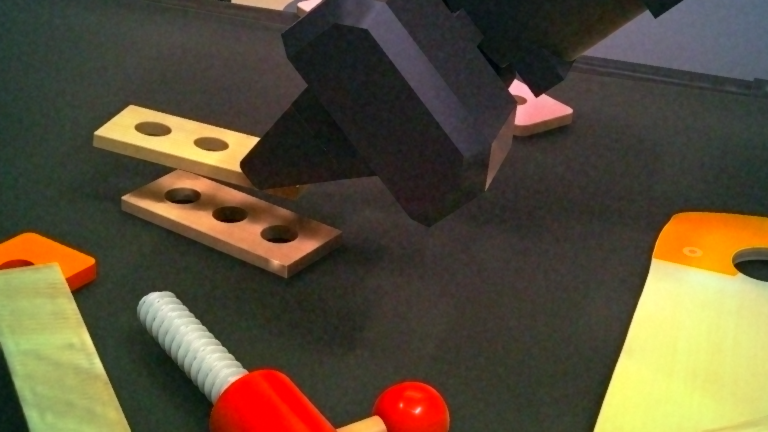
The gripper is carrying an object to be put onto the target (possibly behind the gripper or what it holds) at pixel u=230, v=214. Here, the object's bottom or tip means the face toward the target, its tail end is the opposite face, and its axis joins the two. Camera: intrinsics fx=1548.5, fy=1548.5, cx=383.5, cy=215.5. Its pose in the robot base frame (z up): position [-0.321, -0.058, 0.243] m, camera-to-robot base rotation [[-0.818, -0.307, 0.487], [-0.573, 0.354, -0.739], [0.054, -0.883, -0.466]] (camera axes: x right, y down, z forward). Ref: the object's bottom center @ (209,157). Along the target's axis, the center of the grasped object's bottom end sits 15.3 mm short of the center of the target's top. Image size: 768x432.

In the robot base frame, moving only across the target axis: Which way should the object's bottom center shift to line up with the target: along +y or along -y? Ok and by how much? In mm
+y, 3.6 mm
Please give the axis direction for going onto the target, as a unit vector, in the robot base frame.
[0.00, 0.00, -1.00]
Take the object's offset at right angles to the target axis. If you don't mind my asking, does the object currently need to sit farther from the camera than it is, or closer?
closer
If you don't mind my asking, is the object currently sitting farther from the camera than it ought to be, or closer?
farther
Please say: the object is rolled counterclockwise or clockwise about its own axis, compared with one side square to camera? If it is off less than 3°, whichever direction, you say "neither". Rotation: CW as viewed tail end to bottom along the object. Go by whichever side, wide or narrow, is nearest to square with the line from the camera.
clockwise
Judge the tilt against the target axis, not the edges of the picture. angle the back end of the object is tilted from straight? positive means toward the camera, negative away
-1.6°
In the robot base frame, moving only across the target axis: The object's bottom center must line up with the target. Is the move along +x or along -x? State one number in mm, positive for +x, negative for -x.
-12.1
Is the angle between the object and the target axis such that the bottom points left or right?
left
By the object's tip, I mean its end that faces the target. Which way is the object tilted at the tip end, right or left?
Left
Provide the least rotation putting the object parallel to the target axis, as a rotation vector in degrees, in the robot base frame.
[-5, 4, 0]
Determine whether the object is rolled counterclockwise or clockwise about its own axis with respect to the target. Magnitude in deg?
counterclockwise, 19.1°
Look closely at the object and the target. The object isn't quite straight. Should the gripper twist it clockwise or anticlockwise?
clockwise
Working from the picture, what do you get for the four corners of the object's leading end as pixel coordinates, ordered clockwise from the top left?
(91,146), (129,117), (324,168), (296,201)
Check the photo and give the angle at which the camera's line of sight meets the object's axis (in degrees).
65.9°
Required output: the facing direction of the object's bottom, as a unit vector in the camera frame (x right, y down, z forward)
[-0.15, 0.89, 0.43]
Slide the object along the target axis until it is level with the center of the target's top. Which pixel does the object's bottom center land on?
(209,199)
